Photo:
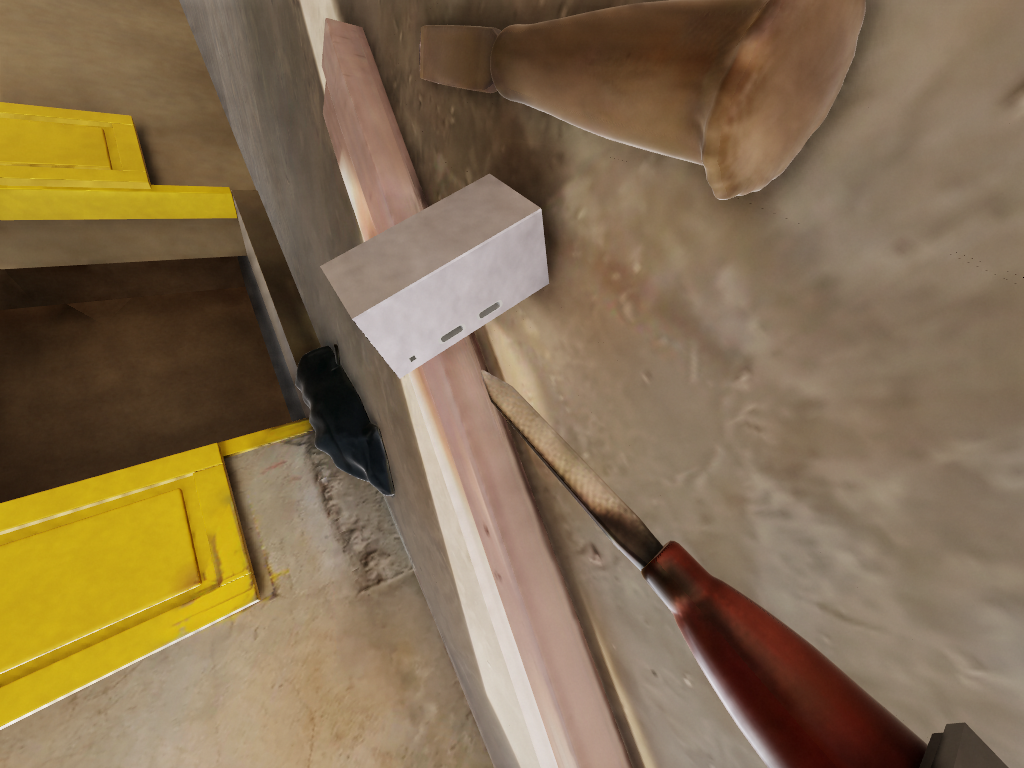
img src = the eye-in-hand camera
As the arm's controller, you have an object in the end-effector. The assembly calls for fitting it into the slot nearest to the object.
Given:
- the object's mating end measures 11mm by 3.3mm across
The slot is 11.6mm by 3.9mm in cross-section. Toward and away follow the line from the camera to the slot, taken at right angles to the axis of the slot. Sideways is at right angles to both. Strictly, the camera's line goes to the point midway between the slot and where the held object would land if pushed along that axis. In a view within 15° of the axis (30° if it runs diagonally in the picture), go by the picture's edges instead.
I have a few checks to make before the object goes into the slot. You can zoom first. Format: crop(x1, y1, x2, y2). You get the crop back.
crop(370, 260, 550, 440)
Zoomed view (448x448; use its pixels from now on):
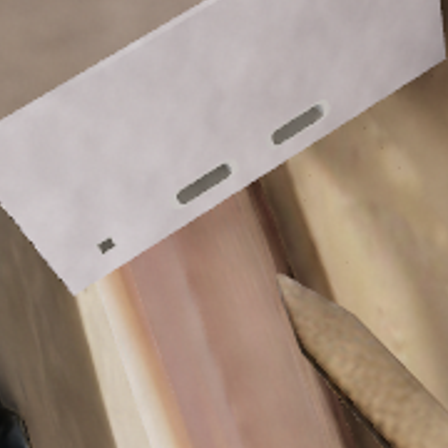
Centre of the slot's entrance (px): [204, 183]
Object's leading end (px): [277, 278]
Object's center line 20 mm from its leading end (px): [352, 359]
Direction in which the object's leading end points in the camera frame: [-0.61, -0.64, 0.46]
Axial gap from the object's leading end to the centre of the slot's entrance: 0.030 m
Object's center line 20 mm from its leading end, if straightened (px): [346, 361]
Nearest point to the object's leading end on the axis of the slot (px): [289, 287]

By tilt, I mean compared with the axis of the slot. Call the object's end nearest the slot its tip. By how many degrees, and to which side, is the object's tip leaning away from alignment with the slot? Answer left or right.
3 degrees, left

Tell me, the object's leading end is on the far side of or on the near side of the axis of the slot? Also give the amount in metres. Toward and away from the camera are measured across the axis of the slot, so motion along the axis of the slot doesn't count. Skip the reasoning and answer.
0.004 m to the near side

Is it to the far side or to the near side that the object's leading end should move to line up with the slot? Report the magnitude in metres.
0.004 m to the far side

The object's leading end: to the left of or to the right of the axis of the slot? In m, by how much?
0.001 m left

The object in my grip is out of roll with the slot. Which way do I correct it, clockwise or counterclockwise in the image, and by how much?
Counterclockwise, by 14°.

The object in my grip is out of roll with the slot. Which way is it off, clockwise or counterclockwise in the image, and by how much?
Clockwise, by 14°.

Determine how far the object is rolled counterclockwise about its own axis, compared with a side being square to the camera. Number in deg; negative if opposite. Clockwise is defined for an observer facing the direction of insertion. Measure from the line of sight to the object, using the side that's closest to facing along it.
-25
